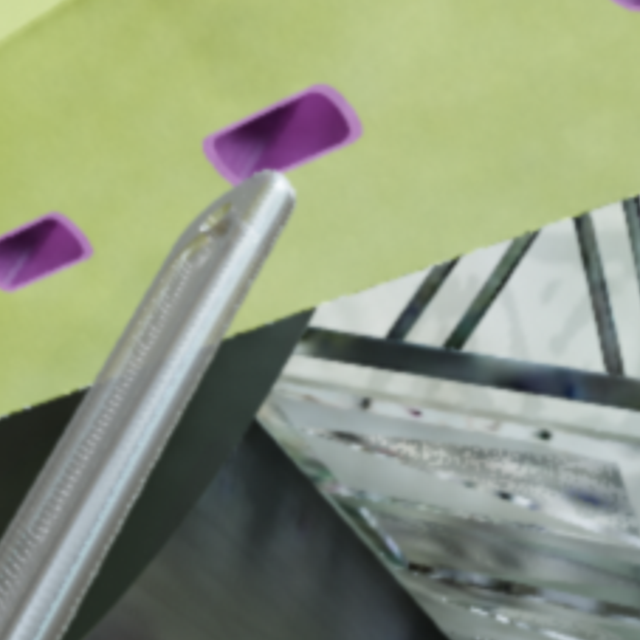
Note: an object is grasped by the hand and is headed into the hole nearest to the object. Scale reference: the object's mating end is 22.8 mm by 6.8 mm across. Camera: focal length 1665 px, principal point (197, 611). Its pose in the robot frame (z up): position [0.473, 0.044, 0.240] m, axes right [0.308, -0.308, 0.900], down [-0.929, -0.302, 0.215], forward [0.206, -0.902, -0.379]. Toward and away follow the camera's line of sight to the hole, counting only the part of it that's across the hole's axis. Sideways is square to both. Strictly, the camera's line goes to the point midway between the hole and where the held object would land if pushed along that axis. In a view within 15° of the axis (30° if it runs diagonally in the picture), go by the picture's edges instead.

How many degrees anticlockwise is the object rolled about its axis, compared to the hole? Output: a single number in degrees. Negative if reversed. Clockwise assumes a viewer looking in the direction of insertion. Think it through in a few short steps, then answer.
Across its leading end, its midline runs from (239, 180) to (264, 210)
Matched to the hole, that would run from (240, 179) to (262, 210)
So it's rolled about 4° anticlockwise
Final answer: 4
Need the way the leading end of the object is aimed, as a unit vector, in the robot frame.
[0.88, -0.47, -0.10]
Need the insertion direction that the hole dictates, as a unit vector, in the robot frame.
[0.94, -0.34, 0.00]
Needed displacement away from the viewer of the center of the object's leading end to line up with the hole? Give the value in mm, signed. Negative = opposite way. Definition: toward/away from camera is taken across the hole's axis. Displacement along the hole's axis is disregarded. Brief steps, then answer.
Leading end at (251, 195), hole at (280, 138)
Gap along the axis ≈ 9.3 mm
Pushed straight in, it lands at (273, 158)
Its miss has a component of 20.3 px away from the viewer
Scale that way ≈ 4.56 px/mm
Offset = 20.3 / 4.56 = 4.5 mm
Final answer: -4.5
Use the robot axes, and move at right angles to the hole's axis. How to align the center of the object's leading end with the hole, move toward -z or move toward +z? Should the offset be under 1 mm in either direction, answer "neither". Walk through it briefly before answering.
Move to the right ≈ -0.6 mm, along [-0.18, -0.51, 0.84]
Move away from the viewer ≈ -4.4 mm, along [-0.28, -0.79, -0.54]
z: -0.6 × 0.84 + -4.4 × -0.54 = 1.9 mm
Final answer: +z
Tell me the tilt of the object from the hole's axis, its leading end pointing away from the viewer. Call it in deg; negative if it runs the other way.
10
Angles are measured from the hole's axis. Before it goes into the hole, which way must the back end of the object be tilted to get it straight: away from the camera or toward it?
The back end must be tilted 10° away from the camera.
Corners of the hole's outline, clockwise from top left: (205, 141), (321, 86), (358, 135), (242, 186)
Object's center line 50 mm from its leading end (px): (140, 386)
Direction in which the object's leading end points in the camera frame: [0.33, -0.69, 0.64]
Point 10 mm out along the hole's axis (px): (256, 179)
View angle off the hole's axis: 45 degrees
